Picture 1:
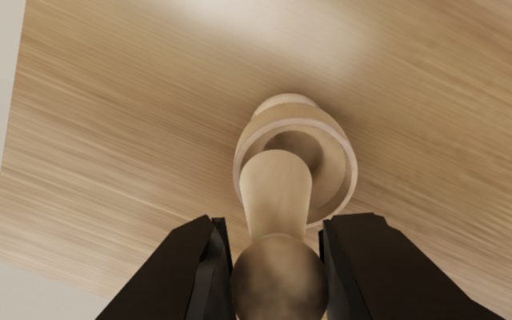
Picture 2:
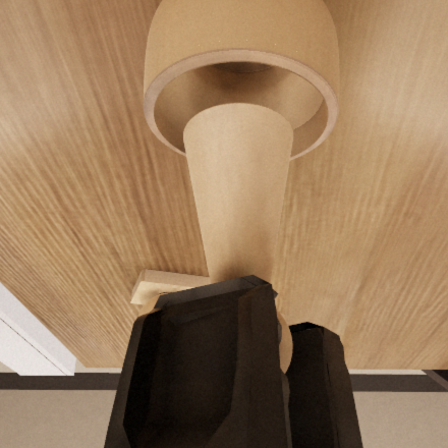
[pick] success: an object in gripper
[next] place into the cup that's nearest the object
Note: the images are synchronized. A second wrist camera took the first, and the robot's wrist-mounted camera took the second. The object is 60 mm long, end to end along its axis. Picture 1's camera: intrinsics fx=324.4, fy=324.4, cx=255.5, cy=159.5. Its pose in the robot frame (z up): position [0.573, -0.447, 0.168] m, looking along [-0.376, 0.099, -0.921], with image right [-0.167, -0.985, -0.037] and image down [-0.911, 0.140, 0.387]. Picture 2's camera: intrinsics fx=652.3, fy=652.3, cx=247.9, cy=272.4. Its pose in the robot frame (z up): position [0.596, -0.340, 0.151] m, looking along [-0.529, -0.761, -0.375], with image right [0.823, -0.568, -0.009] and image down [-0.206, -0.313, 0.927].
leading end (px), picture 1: [275, 183]
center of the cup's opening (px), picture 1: [294, 178]
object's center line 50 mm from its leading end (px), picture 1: [279, 287]
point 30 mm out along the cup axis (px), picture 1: [302, 222]
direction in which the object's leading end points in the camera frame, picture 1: [0.04, -0.36, 0.93]
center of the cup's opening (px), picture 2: [241, 118]
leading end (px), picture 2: [238, 136]
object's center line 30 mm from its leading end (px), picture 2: [240, 256]
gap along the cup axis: 10.7 mm
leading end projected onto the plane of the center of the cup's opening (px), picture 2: [239, 97]
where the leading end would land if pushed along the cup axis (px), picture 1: [275, 170]
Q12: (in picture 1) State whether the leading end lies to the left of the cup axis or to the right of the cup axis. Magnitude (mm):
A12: left, 7.1 mm
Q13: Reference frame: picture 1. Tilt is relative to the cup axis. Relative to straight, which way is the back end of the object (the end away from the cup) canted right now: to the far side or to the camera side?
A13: Camera side
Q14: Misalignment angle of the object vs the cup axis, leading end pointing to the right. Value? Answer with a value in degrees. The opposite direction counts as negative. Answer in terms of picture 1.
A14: 0
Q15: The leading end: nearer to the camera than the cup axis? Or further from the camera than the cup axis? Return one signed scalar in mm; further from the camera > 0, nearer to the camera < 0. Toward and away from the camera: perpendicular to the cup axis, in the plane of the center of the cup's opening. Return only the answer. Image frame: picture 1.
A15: -4.0
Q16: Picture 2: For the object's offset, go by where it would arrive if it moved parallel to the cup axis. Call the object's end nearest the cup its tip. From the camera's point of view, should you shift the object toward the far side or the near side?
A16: The far side
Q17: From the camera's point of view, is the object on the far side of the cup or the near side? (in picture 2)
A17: The near side
